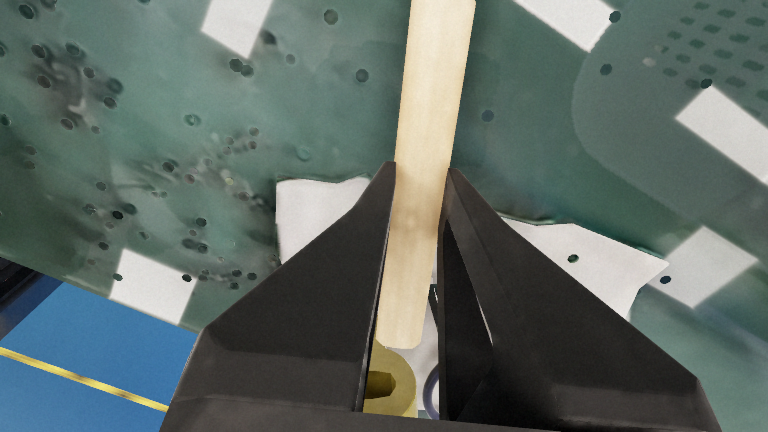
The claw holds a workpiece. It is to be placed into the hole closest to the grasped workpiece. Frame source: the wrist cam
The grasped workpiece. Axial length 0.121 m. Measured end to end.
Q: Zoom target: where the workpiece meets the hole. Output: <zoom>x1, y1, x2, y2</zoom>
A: <zoom>290, 140, 580, 430</zoom>
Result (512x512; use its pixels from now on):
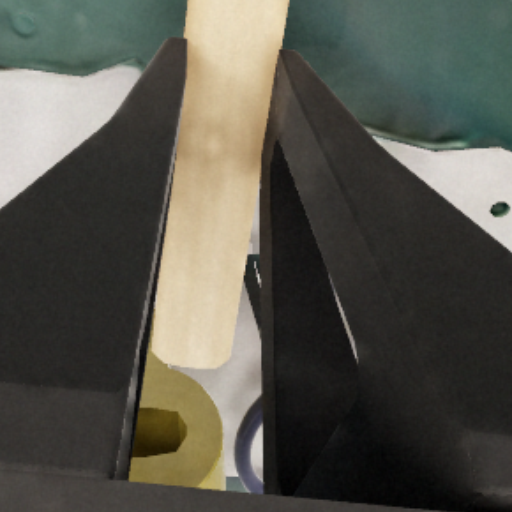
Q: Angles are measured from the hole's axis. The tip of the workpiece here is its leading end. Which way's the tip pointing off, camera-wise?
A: Toward the camera.
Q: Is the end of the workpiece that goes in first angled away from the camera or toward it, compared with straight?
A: toward
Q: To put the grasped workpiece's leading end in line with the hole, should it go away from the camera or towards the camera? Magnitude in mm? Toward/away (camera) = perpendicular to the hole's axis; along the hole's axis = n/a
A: Away, 3 mm
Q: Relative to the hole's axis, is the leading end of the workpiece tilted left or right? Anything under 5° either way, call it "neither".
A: Left
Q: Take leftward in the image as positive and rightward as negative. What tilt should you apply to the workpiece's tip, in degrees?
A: -10°
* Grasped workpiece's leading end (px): (189,358)
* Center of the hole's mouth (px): (137,431)
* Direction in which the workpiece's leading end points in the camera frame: [-0.10, 0.92, 0.38]
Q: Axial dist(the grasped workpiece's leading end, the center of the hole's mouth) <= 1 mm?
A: No
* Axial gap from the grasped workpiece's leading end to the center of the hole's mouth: 24 mm
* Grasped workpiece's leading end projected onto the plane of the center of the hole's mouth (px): (196,438)
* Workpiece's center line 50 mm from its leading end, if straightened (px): (172,134)
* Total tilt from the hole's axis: 14°
